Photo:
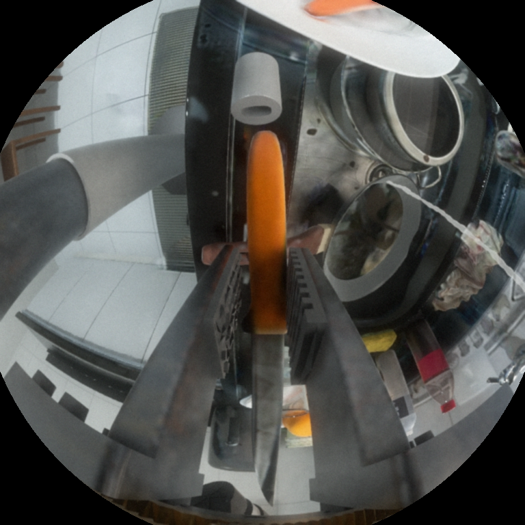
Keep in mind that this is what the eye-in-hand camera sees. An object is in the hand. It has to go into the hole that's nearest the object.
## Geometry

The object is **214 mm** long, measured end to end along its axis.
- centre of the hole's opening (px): (256, 111)
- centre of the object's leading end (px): (264, 134)
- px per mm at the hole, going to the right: 1.7
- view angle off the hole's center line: 50°
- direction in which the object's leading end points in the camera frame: [-0.01, -0.98, 0.21]
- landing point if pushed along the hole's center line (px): (264, 111)
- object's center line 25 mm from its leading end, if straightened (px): (265, 173)

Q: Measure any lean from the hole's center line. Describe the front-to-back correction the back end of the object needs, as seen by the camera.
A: Leaning away from the camera

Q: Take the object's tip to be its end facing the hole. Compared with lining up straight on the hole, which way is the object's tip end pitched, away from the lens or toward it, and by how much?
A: Away from the lens, 16°

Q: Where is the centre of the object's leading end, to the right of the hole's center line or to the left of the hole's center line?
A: right

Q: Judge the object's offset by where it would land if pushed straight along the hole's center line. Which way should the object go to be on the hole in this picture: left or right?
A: left
